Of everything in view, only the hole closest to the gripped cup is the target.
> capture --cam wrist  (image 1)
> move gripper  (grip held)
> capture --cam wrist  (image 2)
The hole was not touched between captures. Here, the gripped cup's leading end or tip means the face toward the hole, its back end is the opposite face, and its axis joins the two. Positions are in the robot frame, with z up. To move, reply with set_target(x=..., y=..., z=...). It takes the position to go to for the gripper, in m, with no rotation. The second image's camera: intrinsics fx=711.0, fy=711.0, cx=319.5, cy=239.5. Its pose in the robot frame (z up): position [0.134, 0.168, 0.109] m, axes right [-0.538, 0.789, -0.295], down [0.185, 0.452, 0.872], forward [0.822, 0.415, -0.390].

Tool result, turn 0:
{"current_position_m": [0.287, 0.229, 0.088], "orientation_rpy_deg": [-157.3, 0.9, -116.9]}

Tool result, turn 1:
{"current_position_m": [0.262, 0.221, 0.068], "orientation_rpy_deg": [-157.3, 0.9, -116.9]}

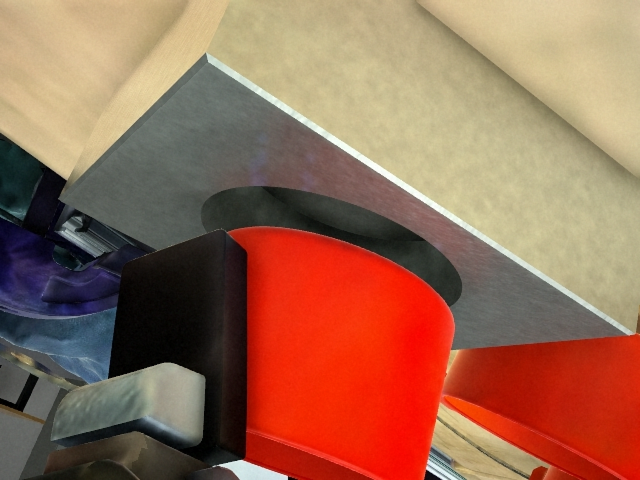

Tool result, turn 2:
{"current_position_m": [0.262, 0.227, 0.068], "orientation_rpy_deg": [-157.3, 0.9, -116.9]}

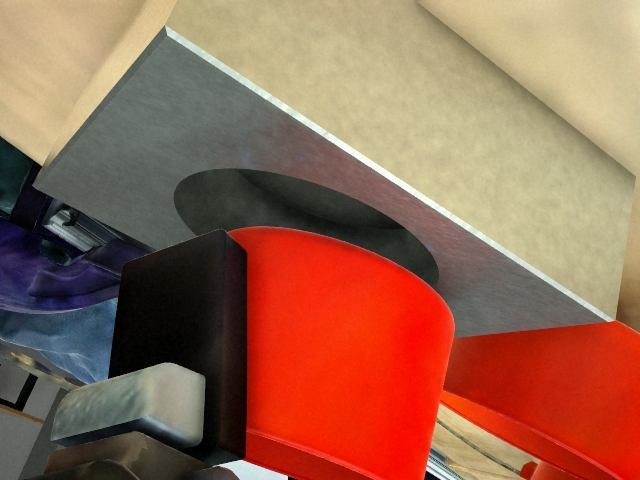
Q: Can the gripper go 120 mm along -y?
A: set_target(x=0.262, y=0.107, z=0.068)
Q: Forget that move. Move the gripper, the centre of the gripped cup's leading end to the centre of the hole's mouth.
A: set_target(x=0.260, y=0.217, z=0.064)
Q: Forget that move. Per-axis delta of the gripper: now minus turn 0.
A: [-0.025, -0.002, -0.020]
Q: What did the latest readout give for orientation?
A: [-157.3, 0.9, -116.9]
